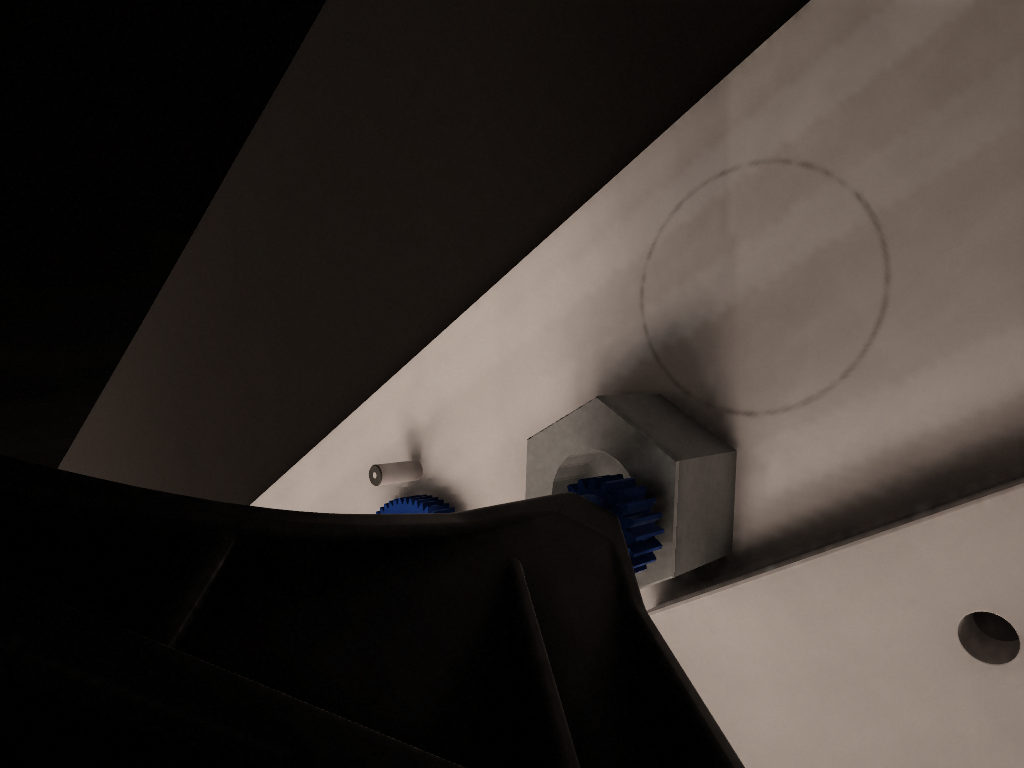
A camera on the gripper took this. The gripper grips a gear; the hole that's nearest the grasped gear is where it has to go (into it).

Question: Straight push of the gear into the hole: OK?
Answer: No. Move the gear 6.3 mm up in the image and 9.5 mm away from the camera. Then guide it straight in.
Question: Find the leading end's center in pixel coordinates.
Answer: (620, 523)
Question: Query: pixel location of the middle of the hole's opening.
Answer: (592, 502)
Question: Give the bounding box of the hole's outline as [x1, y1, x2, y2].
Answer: [551, 448, 638, 555]
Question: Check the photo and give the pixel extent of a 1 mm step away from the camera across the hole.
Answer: 3.3
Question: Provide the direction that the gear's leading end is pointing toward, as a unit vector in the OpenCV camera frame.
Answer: [0.69, 0.01, 0.72]
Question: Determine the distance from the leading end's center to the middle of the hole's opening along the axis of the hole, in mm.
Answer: 4.4 mm
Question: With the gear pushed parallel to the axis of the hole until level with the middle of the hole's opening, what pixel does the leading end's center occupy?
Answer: (631, 520)
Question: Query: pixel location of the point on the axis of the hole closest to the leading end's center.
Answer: (581, 504)
